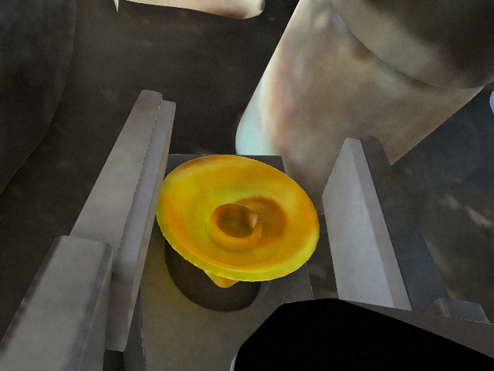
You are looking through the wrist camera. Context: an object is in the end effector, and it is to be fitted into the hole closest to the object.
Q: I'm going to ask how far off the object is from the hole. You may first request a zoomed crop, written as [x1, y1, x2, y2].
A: [100, 141, 330, 371]
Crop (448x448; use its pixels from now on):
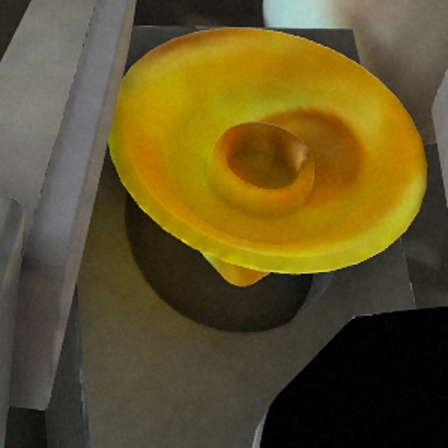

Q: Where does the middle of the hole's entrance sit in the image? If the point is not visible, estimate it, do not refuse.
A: (236, 219)

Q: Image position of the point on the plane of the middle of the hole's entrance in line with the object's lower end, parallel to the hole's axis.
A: (233, 237)

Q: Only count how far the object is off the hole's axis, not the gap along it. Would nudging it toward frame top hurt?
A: No

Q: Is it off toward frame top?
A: No

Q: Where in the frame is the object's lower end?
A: (243, 225)

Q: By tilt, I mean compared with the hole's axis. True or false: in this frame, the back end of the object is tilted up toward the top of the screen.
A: True

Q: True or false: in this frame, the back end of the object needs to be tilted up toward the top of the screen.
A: False

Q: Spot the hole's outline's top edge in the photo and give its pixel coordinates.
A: (239, 118)

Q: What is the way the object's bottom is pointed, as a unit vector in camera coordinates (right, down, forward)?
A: [-0.22, 0.71, 0.67]

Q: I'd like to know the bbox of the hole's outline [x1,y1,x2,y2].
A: [124, 117, 341, 333]

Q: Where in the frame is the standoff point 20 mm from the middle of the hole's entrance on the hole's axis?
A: (286, 160)

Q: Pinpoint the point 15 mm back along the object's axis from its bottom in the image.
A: (268, 145)

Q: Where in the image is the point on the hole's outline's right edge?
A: (342, 232)
